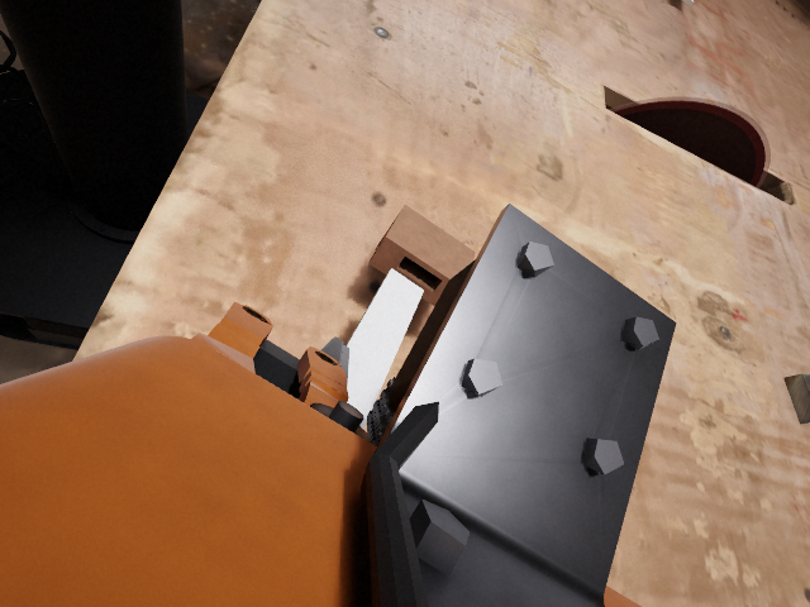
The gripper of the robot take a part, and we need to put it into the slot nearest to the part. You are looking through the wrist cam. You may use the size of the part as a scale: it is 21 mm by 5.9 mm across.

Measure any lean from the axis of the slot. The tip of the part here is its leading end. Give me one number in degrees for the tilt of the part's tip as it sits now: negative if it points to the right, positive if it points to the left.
-1.8°
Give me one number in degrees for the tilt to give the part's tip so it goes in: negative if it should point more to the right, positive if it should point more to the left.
+1.8°
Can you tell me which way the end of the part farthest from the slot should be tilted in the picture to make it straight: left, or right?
Right
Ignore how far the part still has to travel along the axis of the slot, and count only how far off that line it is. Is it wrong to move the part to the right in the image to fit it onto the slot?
No
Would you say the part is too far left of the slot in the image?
Yes
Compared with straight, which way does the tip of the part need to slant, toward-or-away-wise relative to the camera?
Away from the camera
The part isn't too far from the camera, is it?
No, it isn't.
